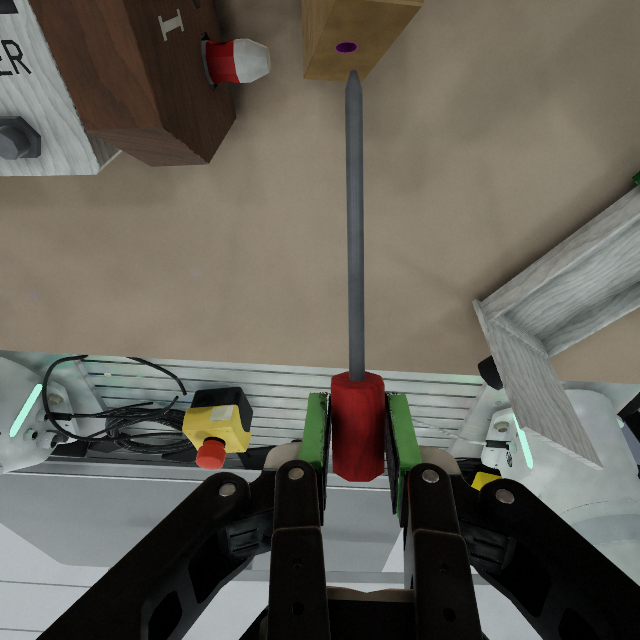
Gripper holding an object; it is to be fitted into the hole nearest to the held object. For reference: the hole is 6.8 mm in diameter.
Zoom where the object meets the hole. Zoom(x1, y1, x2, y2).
zoom(300, 0, 460, 160)
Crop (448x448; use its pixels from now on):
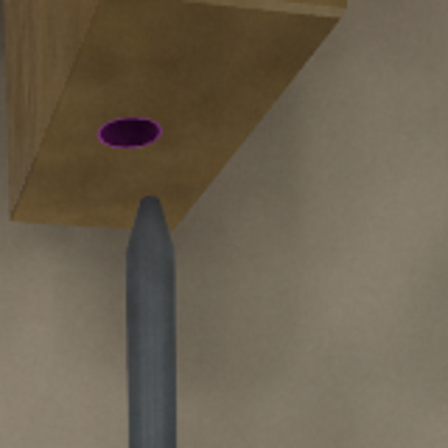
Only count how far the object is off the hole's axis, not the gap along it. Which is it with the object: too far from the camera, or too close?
Too far from the camera, 1.6 mm.
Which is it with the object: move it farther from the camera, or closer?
Move it closer to the camera, 1.6 mm.
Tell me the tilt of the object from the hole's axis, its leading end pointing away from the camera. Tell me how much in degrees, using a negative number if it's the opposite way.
1
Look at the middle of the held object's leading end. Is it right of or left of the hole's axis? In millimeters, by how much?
2.3 mm right
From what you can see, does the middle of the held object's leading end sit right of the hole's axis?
yes
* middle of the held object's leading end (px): x=149, y=198
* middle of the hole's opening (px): x=129, y=133
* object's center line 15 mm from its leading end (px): x=151, y=335
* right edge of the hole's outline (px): x=159, y=131
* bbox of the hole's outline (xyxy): [100, 118, 159, 147]
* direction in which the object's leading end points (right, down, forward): [-0.03, -0.98, -0.18]
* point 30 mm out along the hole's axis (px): x=130, y=410
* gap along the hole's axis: 6.3 mm
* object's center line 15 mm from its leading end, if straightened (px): x=150, y=335
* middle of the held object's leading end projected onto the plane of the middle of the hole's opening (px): x=149, y=138
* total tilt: 1°
